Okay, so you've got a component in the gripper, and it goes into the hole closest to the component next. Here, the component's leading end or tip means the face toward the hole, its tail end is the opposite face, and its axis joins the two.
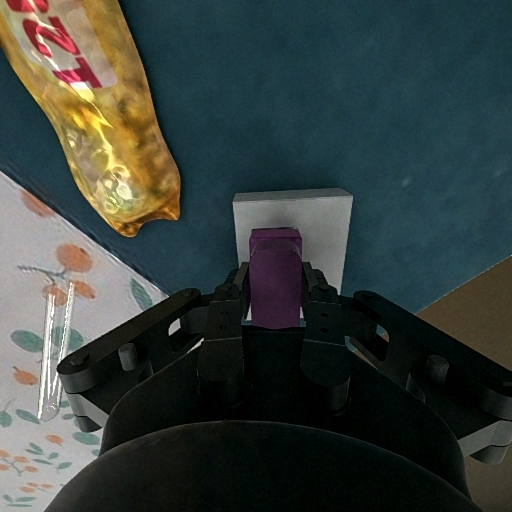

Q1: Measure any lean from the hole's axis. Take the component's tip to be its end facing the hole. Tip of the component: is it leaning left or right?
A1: Right.
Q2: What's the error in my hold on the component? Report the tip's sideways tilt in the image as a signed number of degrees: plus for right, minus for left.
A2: 4°
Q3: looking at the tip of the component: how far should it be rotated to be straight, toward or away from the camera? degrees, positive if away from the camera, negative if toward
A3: -8°
